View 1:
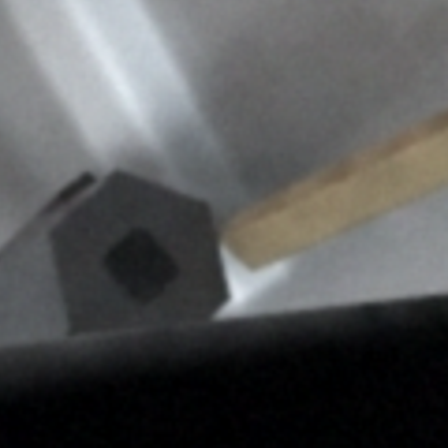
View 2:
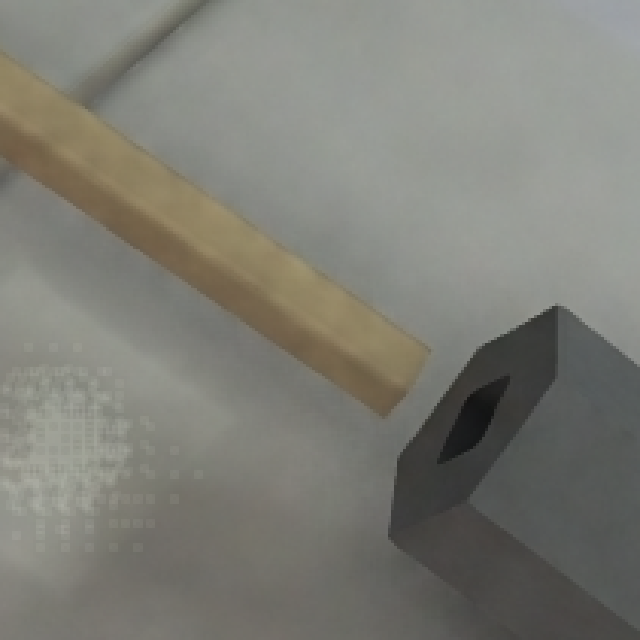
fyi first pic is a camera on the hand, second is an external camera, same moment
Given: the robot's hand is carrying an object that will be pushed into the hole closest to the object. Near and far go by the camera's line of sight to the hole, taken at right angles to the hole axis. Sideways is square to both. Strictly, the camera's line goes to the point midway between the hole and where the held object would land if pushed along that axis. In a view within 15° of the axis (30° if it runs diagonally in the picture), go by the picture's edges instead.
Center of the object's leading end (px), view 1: [247, 242]
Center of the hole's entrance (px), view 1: [141, 265]
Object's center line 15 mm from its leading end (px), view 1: [337, 199]
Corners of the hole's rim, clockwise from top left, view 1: [98, 259], [140, 222], [183, 271], [142, 309]
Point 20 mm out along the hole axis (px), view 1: [225, 224]
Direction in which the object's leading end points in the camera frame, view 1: [-0.57, 0.25, 0.78]
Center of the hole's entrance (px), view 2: [473, 419]
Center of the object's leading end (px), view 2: [407, 383]
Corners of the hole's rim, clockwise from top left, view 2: [467, 395], [514, 370], [479, 445], [432, 468]
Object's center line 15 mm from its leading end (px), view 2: [208, 246]
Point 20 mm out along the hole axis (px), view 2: [204, 213]
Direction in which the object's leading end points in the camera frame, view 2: [0.81, 0.57, 0.13]
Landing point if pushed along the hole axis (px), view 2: [429, 399]
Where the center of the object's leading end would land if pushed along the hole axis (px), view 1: [239, 245]
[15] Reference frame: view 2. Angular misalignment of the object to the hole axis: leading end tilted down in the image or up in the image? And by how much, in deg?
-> 2.8° up
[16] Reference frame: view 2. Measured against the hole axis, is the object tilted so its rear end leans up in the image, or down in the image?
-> Down
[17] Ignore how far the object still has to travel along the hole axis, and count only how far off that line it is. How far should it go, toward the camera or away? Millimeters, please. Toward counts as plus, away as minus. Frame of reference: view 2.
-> +9.1 mm
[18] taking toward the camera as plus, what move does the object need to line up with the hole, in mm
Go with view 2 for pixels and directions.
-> +9.1 mm
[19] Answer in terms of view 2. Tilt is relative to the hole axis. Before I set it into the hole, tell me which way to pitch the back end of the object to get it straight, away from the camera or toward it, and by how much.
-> Toward the camera by 8.6°
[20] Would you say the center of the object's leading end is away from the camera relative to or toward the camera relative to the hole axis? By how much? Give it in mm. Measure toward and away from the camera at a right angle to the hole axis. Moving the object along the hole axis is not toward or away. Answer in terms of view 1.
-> 8.9 mm away
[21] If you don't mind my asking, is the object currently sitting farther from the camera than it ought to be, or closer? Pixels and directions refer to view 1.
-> farther
